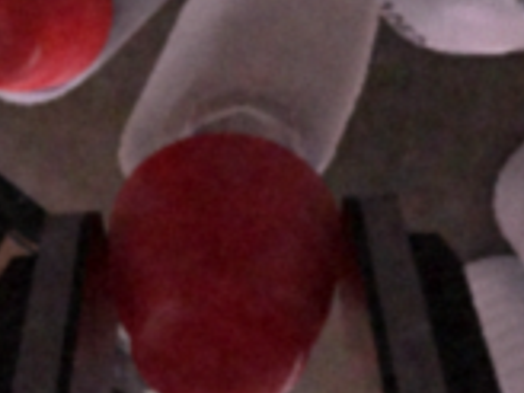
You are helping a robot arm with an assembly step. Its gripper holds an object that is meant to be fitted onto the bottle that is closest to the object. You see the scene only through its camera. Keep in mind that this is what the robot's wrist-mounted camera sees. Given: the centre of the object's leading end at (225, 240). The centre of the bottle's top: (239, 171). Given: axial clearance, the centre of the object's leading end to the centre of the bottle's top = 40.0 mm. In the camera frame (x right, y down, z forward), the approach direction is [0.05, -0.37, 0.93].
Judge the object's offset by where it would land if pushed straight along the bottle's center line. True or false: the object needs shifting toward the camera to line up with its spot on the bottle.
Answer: False
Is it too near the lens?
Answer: Yes
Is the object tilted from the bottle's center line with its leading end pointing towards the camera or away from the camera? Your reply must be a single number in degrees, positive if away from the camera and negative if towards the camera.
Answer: 0
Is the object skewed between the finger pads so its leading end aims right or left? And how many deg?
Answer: 1 degree right
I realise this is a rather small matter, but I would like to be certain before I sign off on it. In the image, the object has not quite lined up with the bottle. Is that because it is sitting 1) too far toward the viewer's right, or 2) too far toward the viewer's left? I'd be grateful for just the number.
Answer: 2
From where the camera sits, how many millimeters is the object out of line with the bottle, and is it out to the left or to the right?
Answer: 2 mm, to the left
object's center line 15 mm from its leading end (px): (222, 293)
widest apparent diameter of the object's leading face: 233 px
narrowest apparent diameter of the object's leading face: 207 px
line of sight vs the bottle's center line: 22 degrees
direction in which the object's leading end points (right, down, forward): [0.05, -0.37, 0.93]
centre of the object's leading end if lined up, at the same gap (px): (235, 271)
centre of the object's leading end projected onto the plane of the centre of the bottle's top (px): (231, 147)
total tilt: 0 degrees
